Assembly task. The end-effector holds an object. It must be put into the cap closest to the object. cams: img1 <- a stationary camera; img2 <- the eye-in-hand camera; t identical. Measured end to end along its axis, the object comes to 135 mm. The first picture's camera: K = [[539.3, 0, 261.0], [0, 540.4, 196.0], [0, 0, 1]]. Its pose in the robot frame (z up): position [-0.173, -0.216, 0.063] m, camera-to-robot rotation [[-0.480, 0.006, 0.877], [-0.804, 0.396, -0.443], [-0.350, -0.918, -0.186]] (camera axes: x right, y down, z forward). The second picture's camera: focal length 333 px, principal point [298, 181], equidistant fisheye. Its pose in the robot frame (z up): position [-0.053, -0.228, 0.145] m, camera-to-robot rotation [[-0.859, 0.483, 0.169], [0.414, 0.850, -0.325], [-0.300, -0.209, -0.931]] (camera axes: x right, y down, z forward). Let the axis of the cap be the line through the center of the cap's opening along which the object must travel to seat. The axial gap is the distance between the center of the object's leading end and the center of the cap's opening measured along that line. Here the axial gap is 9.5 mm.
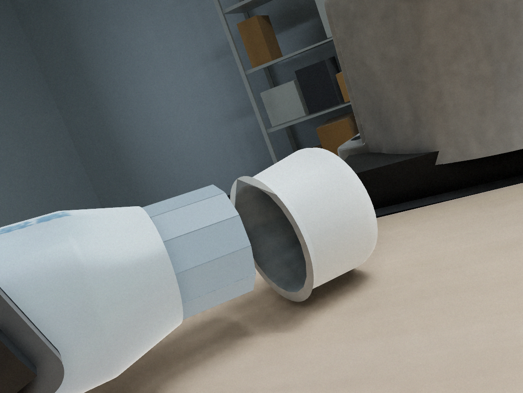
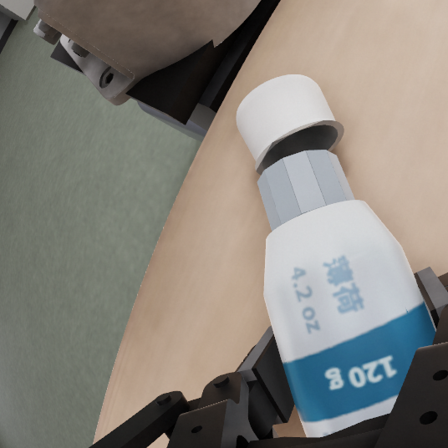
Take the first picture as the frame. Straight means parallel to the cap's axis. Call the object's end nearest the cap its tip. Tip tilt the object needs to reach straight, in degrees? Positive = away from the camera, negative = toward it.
+3°
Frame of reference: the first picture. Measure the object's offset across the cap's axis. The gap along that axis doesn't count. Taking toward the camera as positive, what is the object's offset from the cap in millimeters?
-3 mm
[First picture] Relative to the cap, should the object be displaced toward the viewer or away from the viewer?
Toward the viewer
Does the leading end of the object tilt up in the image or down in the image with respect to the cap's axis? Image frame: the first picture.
down
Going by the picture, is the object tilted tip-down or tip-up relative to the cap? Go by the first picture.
tip-down
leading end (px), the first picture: [229, 238]
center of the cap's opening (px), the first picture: [268, 239]
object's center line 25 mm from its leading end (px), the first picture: [145, 269]
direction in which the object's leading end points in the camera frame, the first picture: [0.87, -0.29, 0.39]
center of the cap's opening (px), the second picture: [300, 150]
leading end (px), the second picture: [298, 172]
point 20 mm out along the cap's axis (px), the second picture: [322, 193]
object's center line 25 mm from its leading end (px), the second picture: [319, 232]
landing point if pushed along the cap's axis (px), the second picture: [288, 152]
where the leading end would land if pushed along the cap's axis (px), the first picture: [256, 224]
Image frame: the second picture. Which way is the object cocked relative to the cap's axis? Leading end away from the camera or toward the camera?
away
